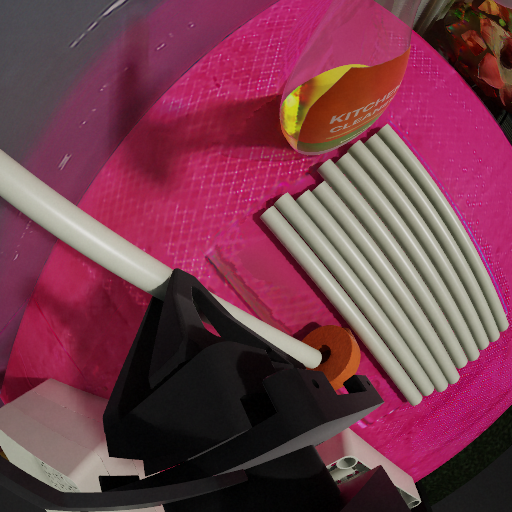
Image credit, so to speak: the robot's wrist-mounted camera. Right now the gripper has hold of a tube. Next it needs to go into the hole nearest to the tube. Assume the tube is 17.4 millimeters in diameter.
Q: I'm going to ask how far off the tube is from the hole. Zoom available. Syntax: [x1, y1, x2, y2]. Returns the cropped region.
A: [250, 310, 350, 410]
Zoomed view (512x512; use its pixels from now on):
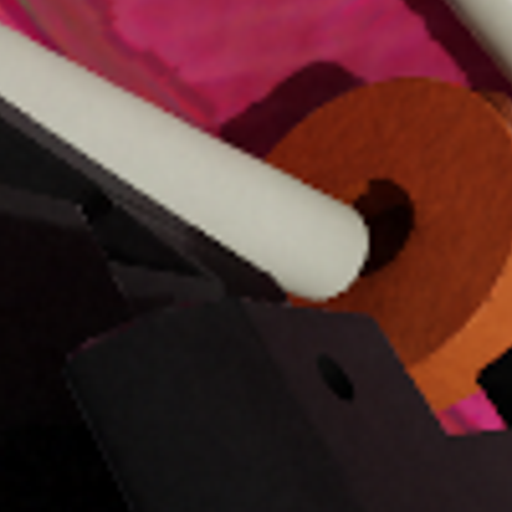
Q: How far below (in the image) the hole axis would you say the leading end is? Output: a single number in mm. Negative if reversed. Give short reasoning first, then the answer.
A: Leading end at (322, 250), hole at (364, 227)
Gap along the axis ≈ 9.3 mm
Pushed straight in, it lands at (349, 270)
Its miss has a component of 43.8 px toward the bottom of the picture
Scale that way ≈ 5.72 px/mm
Offset = 43.8 / 5.72 = 7.7 mm
Answer: +7.7
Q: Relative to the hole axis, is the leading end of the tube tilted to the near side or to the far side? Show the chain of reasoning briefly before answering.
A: Leading end at (322, 250)
50 mm back along its center line: (140, 167)
If it were straight, that would be at (148, 118)
The difference has a component of 21.7 px to the near side
At about 4.57 px/mm, that's 21.7 / 4.57 = 4.7 mm
Its tail end leans asin(4.7 / 50) = 5° that way, so its leading end points to the far side
Answer: Far side
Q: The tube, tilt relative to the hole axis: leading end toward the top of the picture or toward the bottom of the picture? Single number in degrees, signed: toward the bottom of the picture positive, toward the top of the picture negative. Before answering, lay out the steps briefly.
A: Leading end at (322, 250)
50 mm back along its center line: (140, 167)
If it were straight, that would be at (148, 118)
The difference has a component of 42.1 px toward the bottom of the picture
At about 6.89 px/mm, that's 42.1 / 6.89 = 6.1 mm
Its tail end leans asin(6.1 / 50) = 7° that way, so its leading end points toward the top of the picture
Answer: -7
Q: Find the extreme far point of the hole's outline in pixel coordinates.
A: (332, 202)
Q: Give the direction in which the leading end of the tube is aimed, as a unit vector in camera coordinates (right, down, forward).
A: [0.67, 0.51, 0.54]
